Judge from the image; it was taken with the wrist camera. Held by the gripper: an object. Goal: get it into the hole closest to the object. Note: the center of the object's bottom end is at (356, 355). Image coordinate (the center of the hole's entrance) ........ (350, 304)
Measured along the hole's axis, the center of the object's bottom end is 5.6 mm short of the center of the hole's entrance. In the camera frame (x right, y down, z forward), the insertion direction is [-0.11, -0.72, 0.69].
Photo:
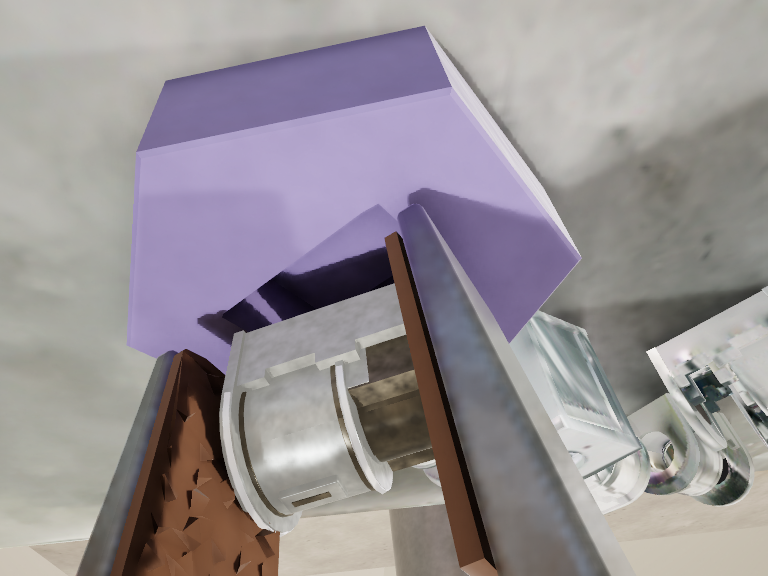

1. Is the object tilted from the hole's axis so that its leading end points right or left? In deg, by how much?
0°
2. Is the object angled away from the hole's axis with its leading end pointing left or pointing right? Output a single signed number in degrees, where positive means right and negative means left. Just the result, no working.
0
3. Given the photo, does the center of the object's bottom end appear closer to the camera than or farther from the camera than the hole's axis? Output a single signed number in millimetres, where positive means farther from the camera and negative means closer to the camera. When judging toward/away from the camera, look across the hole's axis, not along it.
8.5
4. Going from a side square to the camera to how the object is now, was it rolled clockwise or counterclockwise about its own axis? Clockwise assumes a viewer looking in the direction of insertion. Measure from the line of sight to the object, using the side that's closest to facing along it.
Counterclockwise
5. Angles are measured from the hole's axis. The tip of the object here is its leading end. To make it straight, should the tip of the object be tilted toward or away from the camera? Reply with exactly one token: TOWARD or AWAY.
TOWARD
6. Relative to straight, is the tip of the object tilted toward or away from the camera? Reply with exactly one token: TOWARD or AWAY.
AWAY
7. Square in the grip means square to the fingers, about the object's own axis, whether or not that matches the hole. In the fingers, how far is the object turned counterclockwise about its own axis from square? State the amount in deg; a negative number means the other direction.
-13
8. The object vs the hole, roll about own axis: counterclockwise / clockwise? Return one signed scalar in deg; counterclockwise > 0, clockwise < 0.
-22
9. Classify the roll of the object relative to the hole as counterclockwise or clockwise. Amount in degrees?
Clockwise, 22°
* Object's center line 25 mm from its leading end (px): (366, 467)
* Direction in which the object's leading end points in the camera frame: [-0.10, -0.57, 0.81]
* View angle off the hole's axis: 48°
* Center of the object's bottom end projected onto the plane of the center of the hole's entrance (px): (354, 333)
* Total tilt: 11°
